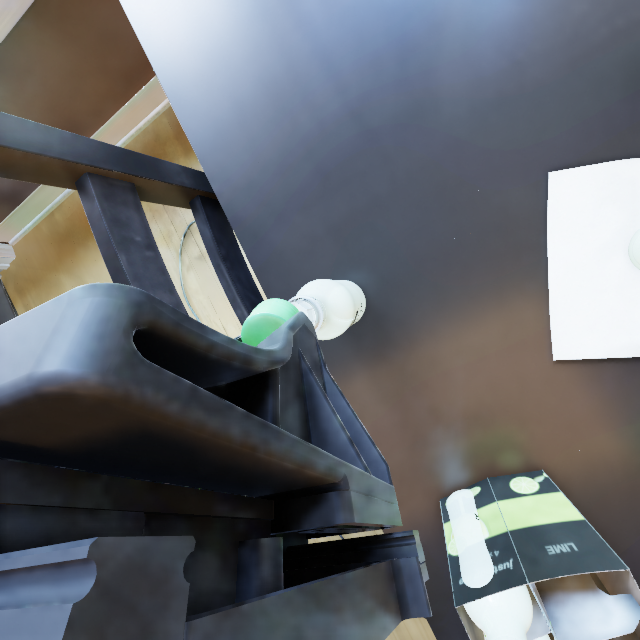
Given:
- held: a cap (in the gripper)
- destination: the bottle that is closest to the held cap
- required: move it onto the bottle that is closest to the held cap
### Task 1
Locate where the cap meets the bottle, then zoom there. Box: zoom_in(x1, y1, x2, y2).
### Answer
zoom_in(230, 250, 350, 370)
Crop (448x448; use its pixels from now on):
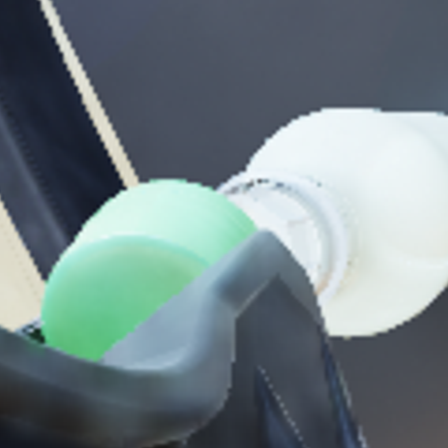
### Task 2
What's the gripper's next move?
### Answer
Swing the cap's back end 18° up in the image, pivoting on its leading end. Shift the cap 2.2 mm farther from the camera. Then push it straight on.
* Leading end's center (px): (178, 274)
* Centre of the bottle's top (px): (233, 259)
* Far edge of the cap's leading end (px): (93, 302)
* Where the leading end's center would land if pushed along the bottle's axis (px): (245, 253)
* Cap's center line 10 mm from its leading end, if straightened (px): (145, 284)
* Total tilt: 18°
